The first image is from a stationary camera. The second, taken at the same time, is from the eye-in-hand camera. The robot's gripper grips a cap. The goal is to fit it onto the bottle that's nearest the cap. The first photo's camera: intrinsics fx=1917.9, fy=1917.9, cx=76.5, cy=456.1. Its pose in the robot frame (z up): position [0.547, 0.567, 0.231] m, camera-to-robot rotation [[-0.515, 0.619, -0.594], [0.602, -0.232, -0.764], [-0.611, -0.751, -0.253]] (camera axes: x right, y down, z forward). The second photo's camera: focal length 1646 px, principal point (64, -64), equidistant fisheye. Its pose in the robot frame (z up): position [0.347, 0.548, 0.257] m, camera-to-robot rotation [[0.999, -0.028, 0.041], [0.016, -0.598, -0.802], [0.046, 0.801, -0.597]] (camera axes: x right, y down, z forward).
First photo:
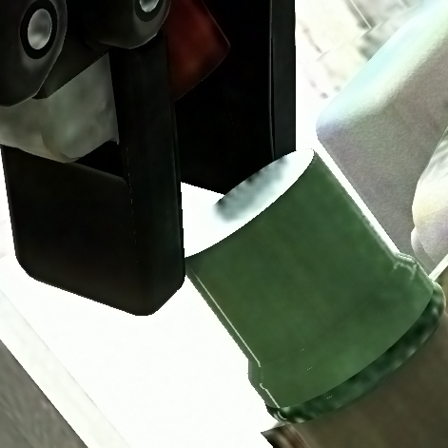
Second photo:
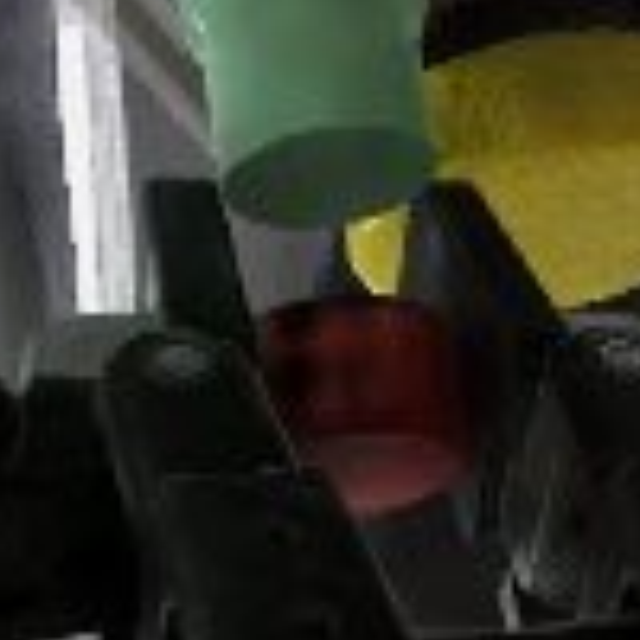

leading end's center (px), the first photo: (150, 98)
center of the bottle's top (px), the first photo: (242, 202)
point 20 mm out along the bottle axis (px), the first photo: (143, 71)
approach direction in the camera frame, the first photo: [0.61, 0.75, 0.25]
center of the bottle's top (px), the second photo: (330, 181)
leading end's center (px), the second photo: (328, 351)
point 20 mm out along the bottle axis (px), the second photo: (356, 370)
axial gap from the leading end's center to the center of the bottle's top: 16 mm
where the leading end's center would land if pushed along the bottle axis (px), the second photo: (308, 198)
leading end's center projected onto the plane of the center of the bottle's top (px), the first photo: (230, 204)

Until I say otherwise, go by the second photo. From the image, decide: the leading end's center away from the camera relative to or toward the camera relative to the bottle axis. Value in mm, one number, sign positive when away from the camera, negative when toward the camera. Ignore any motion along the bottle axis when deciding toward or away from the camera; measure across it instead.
3

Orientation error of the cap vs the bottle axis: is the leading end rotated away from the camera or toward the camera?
away

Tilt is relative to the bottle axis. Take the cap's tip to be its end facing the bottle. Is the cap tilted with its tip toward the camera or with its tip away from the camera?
It's tilted 4° with its tip away from the camera.

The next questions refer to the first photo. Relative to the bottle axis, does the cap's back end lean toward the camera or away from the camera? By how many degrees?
2° toward

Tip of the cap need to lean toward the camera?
Yes
